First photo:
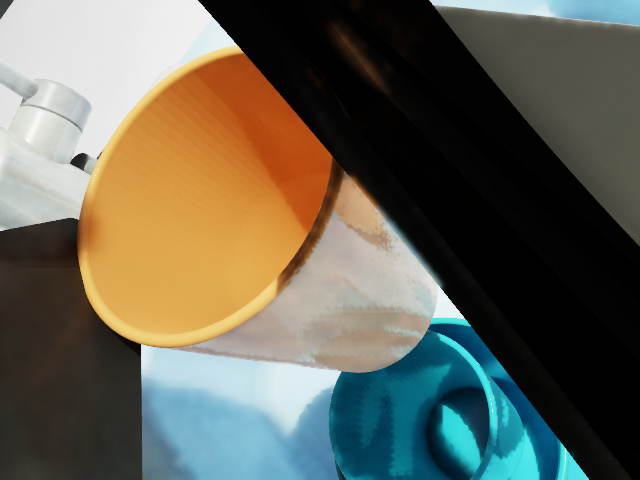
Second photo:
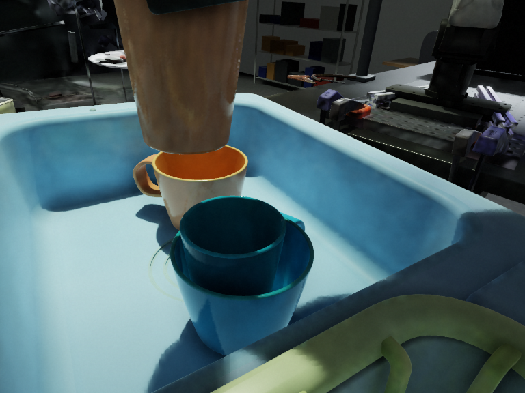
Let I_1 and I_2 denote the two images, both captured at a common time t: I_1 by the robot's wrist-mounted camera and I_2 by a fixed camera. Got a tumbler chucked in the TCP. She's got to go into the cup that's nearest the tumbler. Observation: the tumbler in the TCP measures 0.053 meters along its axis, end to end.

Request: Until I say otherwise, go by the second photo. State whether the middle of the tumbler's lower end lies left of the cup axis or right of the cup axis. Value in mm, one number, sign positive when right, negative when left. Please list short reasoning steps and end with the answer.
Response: Leading end at [187, 140], cup at [233, 221]
Gap along the axis ≈ 28.9 mm
Pushed straight in, it lands at [191, 207]
Its miss has a component of 41.8 px left
Scale that way ≈ 2.54 px/mm
Offset = 41.8 / 2.54 = 16.5 mm
Answer: -16.5
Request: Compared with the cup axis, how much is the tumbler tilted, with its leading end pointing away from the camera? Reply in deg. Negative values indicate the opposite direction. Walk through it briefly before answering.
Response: If it were straight, the tumbler would be seen about 69° from end-on
It's seen about 71° from end-on
Its back end leans 71 - 69 = 2° away from the camera, so its leading end points towards the camera
Answer: -2
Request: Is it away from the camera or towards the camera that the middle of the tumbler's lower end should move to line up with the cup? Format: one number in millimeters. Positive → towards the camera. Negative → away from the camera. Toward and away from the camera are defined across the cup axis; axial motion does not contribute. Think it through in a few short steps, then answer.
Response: The second photo: leading end at [187, 140], cup at [233, 221]
The first photo: leading end at [365, 296], cup at [405, 416]
Let g be the gap along the axis, d the offset away from the second photo's camera, and s the offset to the right in the second photo
s ≈ -16.5 mm
In the second photo it looks 29.6 mm out along the axis: 0.82 g + 0.56 d + 0.04 s = 29.6
In the first photo it looks 12.8 mm out along the axis: 0.39 g - 0.71 d - 0.59 s = 12.8
Solving: g = 29.0 mm, d = 11.6 mm
Answer: 11.6
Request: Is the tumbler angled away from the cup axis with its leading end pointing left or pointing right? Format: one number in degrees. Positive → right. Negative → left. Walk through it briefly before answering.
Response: Leading end at [187, 140]
30 mm back along its center line: [184, 52]
If it were straight, that would be at [181, 52]
The difference has a component of 2.6 px right
At about 3.17 px/mm, that's 2.6 / 3.17 = 0.8 mm
Its back end leans asin(0.8 / 30) = 2° that way, so its leading end points left
Answer: -2
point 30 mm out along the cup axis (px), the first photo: [343, 398]
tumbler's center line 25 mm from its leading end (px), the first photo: [303, 254]
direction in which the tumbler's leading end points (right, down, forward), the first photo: [0.47, 0.35, 0.81]
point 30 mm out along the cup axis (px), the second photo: [234, 149]
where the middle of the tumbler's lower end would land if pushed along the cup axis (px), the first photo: [418, 329]
